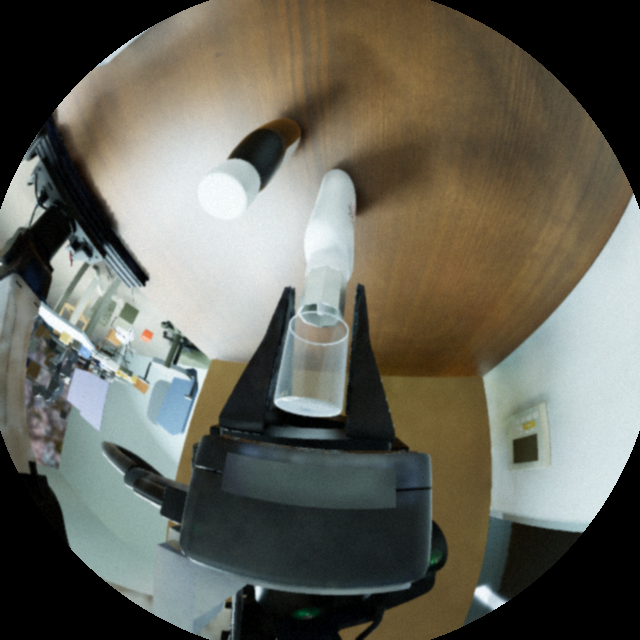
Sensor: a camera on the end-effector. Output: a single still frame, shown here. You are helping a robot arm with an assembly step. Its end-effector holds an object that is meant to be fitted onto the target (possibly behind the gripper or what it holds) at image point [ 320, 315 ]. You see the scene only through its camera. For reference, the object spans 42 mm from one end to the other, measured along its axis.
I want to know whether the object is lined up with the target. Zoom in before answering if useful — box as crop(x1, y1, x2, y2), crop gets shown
crop(230, 240, 440, 450)
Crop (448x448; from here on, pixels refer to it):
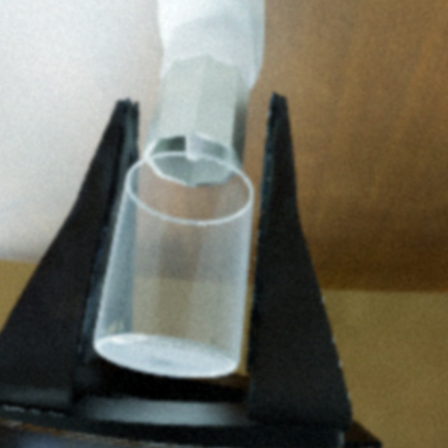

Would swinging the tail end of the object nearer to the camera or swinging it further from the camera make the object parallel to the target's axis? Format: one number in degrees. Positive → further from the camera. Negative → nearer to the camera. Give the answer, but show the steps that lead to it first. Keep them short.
Leading end at (189, 190)
30 mm back along its center line: (172, 308)
If it were straight, that would be at (170, 309)
The difference has a component of 1.7 px nearer to the camera
At about 1.31 px/mm, that's 1.7 / 1.31 = 1.3 mm
Its tail end leans asin(1.3 / 30) = 2° that way, so its leading end points further from the camera
Answer: 2

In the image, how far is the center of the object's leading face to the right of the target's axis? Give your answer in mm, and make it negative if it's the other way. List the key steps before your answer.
Leading end at (189, 190), target at (192, 161)
Gap along the axis ≈ 10.0 mm
Pushed straight on, it lands at (194, 156)
Its miss has a component of 1.8 px to the right
Scale that way ≈ 3.95 px/mm
Offset = 1.8 / 3.95 = 0.5 mm
Answer: 0.5

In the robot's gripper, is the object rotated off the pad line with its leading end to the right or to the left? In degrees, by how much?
Right, 1°
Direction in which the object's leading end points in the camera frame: [0.12, -0.81, 0.57]
